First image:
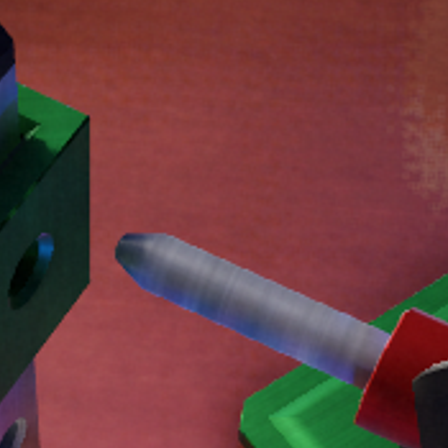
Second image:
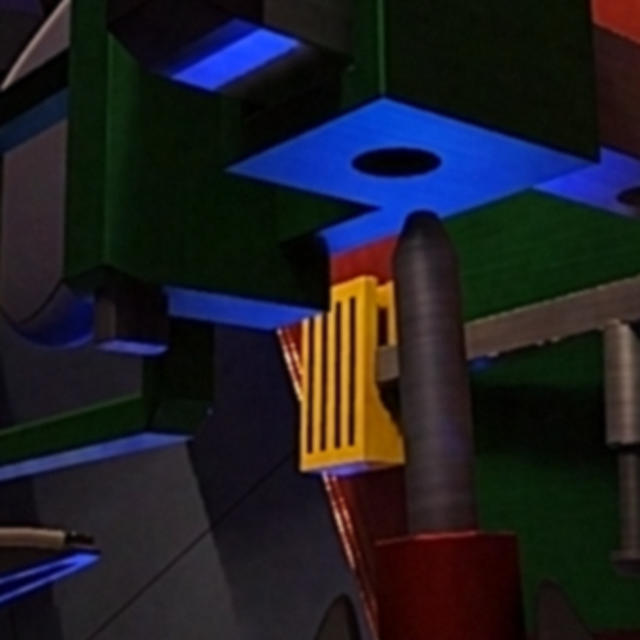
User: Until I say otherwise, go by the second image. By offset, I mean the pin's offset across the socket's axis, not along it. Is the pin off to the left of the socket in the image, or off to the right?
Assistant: It's off to the right.

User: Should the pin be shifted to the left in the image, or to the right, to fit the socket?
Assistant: It should be shifted to the left.

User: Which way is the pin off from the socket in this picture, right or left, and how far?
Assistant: Right, 2.2 mm

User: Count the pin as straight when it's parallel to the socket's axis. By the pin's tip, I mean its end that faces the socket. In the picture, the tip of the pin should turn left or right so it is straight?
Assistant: right

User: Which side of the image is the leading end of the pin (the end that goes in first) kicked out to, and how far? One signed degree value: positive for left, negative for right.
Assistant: 2.0°

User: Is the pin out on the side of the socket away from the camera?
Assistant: No

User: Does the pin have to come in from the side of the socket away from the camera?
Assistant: No

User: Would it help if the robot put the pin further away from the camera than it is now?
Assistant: Yes
